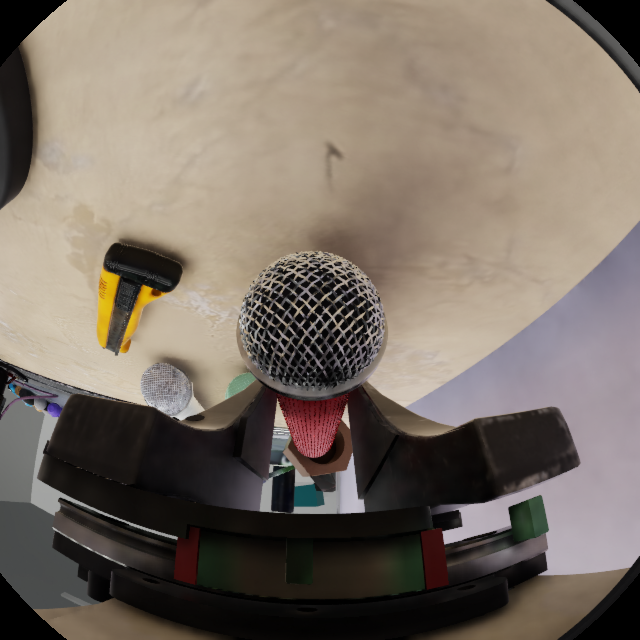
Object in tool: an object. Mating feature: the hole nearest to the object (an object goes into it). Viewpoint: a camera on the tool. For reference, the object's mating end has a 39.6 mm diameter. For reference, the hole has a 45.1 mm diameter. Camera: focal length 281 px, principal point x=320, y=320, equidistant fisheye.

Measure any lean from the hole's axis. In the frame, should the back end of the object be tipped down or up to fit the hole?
down
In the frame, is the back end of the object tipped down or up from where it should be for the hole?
up
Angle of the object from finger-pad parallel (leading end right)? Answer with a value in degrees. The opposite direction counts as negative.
0
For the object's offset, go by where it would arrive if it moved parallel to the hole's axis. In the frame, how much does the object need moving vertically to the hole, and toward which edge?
2.6 mm, toward the bottom edge
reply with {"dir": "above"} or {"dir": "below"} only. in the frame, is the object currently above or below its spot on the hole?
{"dir": "above"}
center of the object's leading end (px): x=313, y=439
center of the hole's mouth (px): x=323, y=443
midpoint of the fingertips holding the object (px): x=312, y=368
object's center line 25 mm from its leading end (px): x=313, y=434
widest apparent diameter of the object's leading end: 37 px
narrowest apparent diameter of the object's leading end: 36 px
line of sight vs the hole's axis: 15°
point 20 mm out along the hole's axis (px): x=328, y=440
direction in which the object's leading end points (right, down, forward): [-0.02, 0.57, 0.82]
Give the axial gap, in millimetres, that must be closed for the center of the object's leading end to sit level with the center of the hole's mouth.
Unclear from this far: roughly 0 to 23 mm. A closer look would settle it.
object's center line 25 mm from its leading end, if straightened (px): x=318, y=436
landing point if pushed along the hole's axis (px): x=312, y=440
